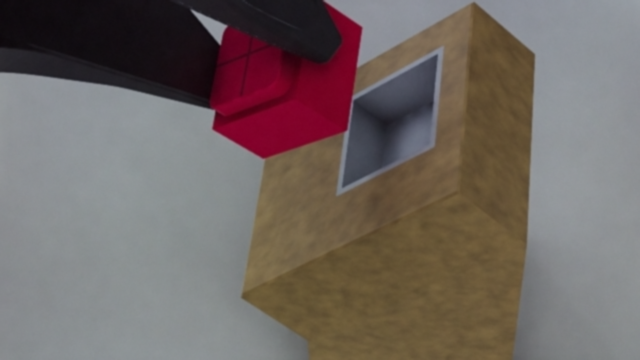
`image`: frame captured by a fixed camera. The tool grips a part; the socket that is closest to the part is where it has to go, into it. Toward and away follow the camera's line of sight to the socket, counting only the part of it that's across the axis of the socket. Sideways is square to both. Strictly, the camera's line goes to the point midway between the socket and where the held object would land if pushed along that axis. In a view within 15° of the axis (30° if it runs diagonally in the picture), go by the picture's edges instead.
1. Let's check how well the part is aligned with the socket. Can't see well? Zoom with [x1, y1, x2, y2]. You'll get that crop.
[210, 10, 510, 310]
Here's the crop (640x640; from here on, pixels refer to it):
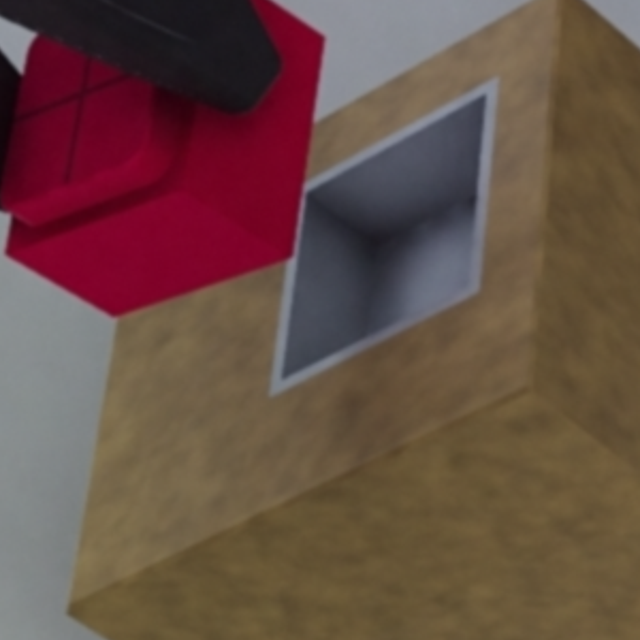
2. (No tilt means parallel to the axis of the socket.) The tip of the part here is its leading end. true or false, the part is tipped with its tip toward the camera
false
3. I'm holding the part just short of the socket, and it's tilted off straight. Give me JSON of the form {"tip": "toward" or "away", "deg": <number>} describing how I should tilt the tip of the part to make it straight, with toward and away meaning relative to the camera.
{"tip": "toward", "deg": 6}
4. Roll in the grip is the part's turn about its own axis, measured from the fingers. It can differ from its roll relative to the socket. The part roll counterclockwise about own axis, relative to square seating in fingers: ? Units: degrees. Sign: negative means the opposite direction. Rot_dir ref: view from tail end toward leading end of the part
-10
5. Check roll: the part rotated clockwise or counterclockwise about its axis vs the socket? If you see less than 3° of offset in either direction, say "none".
clockwise
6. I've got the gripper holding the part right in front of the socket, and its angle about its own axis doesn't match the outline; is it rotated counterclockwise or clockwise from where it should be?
It's rotated 9° clockwise from where it should be.
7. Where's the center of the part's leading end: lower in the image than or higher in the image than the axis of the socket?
lower
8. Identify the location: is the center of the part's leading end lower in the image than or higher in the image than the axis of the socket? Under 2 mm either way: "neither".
lower
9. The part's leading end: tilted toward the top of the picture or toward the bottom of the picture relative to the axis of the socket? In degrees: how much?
4° up
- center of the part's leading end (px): [219, 178]
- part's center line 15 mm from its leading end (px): [135, 125]
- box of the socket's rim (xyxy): [280, 92, 486, 381]
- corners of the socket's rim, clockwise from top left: [305, 192], [486, 92], [468, 285], [280, 381]
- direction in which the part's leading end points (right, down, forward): [0.69, 0.40, 0.60]
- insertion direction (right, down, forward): [0.70, 0.50, 0.51]
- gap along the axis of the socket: 26 mm
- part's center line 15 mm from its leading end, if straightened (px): [134, 114]
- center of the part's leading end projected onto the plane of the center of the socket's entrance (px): [360, 285]
